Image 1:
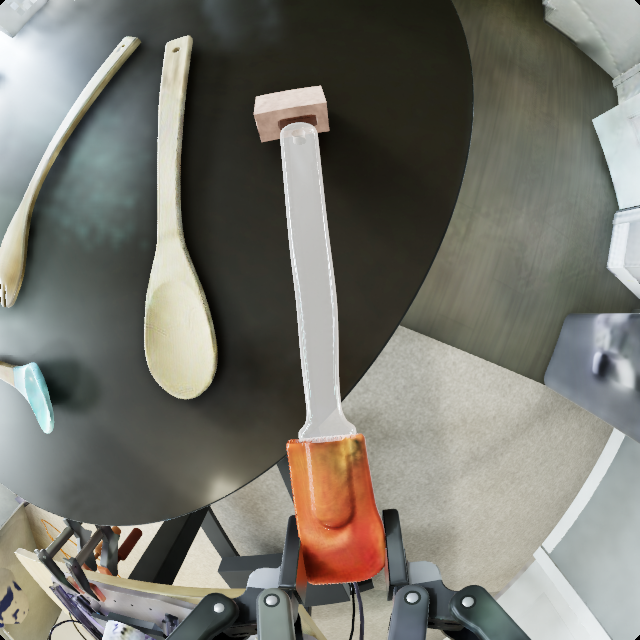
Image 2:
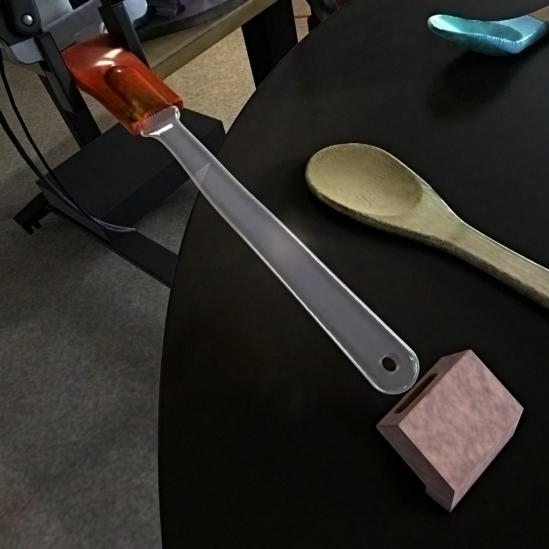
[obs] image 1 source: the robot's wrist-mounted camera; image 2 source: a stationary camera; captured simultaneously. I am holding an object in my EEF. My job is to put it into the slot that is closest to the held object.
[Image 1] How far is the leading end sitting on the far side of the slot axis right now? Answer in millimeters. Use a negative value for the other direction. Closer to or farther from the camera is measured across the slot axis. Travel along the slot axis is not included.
0.0

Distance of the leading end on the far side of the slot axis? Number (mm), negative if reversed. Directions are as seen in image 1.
0.0

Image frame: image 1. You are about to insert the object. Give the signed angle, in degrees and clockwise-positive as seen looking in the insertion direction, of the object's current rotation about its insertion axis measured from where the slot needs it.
+3°

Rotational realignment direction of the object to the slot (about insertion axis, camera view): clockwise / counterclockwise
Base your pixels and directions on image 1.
counterclockwise

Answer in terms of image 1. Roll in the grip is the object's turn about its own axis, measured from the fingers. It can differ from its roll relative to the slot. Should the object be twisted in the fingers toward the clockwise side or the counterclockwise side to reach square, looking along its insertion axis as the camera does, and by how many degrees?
the counterclockwise side, 5 degrees

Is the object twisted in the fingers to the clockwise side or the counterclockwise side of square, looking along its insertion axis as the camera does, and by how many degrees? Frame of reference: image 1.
the clockwise side, 5 degrees

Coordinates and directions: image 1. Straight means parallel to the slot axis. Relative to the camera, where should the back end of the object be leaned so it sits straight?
Toward the camera

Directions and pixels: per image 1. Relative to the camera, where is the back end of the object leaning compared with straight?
Away from the camera
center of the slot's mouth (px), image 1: (297,122)
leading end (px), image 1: (297,124)
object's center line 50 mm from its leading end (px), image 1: (304,184)
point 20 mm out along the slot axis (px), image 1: (299,138)
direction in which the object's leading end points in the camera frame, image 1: [-0.11, -0.96, 0.26]
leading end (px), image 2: (411,387)
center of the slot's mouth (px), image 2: (415,393)
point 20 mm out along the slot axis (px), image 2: (381,354)
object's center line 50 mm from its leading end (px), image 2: (323,297)
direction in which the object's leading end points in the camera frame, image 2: [0.66, 0.70, -0.28]
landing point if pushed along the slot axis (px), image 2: (416,392)
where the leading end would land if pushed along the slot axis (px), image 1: (297,122)
